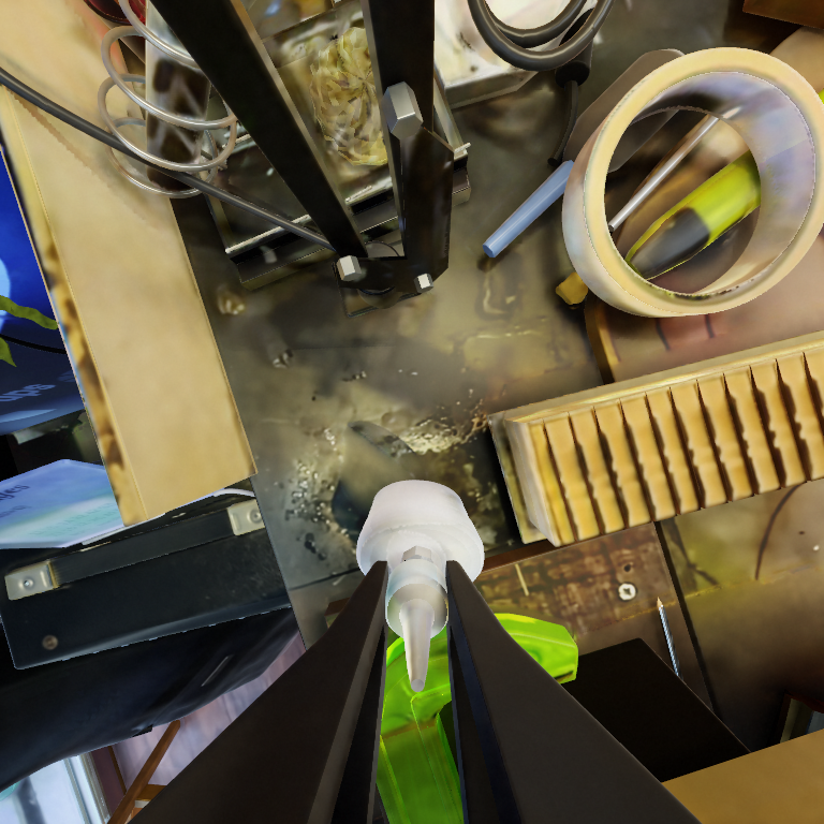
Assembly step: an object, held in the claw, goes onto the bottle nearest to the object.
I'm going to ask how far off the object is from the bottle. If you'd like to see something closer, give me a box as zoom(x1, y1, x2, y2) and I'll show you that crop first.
zoom(290, 500, 520, 730)
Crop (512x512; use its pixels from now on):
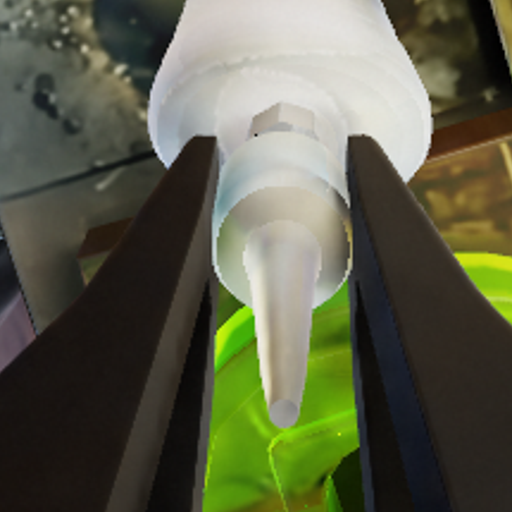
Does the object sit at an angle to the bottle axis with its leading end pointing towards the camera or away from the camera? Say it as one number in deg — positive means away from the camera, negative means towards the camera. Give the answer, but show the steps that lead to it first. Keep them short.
Leading end at [282, 198]
30 mm back along its center line: [283, 368]
If it were straight, that would be at [280, 357]
The difference has a component of 11.3 px away from the camera
At about 11.42 px/mm, that's 11.3 / 11.42 = 1.0 mm
Its tail end leans asin(1.0 / 30) = 2° that way, so its leading end points towards the camera
So: -2
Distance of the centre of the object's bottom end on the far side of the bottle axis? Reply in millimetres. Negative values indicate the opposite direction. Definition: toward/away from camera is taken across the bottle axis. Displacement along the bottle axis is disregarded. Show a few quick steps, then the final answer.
Leading end at [282, 198], bottle at [286, 166]
Gap along the axis ≈ 15.5 mm
Pushed straight on, it lands at [282, 146]
Its miss has a component of 19.6 px towards the camera
Scale that way ≈ 7.22 px/mm
Offset = 19.6 / 7.22 = 2.7 mm
So: -2.7
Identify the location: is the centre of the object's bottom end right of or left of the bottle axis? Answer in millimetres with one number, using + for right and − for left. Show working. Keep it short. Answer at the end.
Leading end at [282, 198], bottle at [286, 166]
Gap along the axis ≈ 15.5 mm
Pushed straight on, it lands at [282, 146]
Its miss has a component of 3.3 px left
Scale that way ≈ 7.23 px/mm
Offset = 3.3 / 7.23 = 0.5 mm
So: -0.5
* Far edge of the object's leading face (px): [282, 264]
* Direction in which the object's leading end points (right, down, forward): [0.01, -0.05, 1.00]
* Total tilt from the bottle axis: 2°
